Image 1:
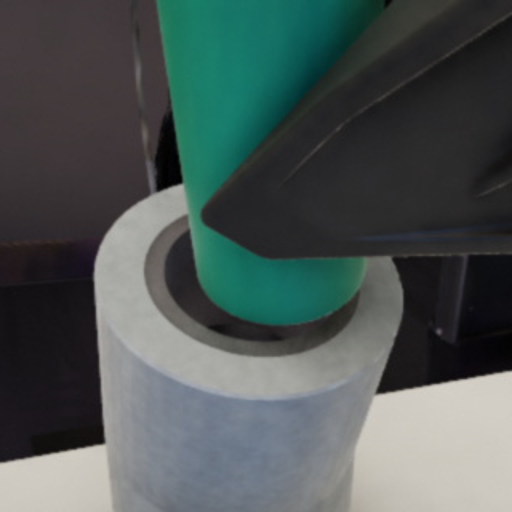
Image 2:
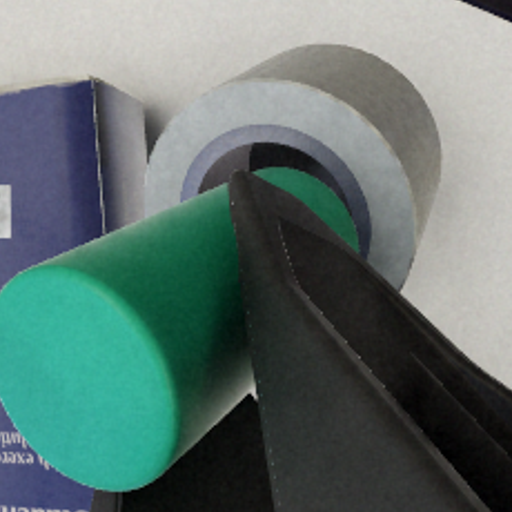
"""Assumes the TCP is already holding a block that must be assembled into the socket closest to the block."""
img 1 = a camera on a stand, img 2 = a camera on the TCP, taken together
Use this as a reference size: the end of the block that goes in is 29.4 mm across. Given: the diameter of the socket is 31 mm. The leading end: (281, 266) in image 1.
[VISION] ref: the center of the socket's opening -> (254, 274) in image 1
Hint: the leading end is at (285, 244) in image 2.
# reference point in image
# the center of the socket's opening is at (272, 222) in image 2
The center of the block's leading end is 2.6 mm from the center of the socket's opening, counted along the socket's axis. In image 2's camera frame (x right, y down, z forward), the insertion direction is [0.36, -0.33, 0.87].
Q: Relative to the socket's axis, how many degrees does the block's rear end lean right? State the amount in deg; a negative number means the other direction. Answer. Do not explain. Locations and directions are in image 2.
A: -7

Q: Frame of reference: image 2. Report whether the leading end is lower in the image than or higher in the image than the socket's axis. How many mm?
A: 2.8 mm lower

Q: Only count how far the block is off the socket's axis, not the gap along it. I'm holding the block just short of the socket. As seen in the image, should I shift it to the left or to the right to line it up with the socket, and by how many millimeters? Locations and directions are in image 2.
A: To the left, 3.6 mm

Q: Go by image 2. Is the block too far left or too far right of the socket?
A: right

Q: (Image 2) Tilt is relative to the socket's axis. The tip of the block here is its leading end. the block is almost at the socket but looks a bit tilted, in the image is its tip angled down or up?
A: its tip is angled down.
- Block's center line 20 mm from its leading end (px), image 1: (276, 170)
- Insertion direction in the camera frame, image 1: [-0.18, 0.61, 0.77]
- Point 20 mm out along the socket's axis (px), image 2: (233, 267)
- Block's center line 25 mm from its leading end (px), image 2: (218, 287)
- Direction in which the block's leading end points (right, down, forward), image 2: [0.47, -0.21, 0.86]
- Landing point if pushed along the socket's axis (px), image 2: (289, 239)
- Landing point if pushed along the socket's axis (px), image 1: (279, 277)

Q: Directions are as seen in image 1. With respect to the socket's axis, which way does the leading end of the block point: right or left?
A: Right
